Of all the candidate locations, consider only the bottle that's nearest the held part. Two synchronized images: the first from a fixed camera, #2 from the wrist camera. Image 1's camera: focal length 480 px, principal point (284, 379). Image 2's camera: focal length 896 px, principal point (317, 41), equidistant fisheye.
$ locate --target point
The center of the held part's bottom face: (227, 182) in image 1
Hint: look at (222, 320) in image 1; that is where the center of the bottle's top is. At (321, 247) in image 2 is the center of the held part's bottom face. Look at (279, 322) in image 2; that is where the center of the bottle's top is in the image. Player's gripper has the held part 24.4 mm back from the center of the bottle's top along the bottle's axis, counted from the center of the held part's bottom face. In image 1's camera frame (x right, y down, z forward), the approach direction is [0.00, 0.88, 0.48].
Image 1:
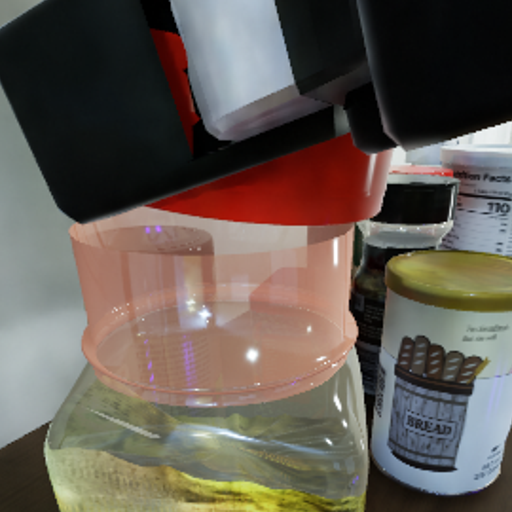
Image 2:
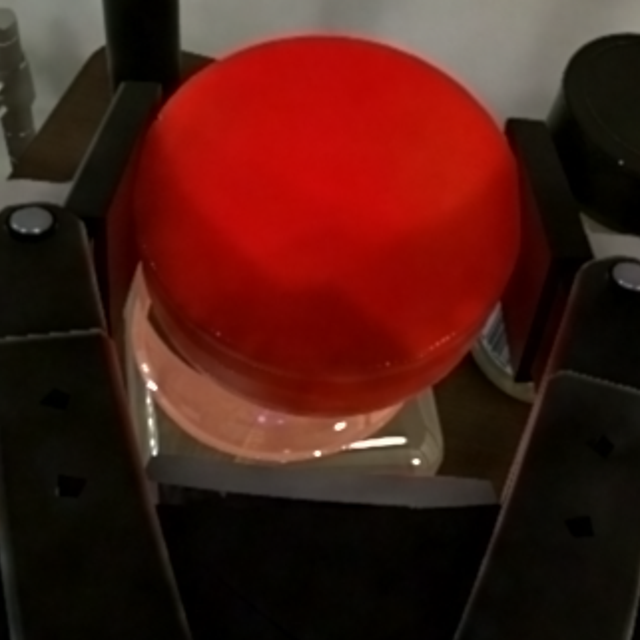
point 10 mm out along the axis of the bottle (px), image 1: (219, 269)
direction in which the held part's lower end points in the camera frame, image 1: [-0.14, 0.84, 0.52]
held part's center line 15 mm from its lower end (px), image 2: (329, 200)
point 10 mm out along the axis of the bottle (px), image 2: (282, 292)
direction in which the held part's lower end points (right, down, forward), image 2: [-0.07, 0.64, 0.76]
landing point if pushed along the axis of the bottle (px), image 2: (309, 326)
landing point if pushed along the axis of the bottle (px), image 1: (234, 311)

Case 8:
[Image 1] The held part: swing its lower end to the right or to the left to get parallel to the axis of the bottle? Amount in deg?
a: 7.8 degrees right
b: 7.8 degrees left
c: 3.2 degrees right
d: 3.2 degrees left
a

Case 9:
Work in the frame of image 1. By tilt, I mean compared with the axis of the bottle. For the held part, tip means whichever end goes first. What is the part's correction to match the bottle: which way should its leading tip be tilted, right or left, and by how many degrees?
Right, 7.8 degrees

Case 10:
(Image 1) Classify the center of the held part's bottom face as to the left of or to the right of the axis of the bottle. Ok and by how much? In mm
2.5 mm right

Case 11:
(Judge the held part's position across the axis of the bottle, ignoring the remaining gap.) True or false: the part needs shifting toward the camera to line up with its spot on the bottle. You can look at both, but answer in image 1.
True

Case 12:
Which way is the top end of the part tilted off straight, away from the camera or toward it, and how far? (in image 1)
Toward the camera, 4.0 degrees

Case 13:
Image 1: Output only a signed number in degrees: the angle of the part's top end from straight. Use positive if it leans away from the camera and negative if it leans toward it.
-4.0
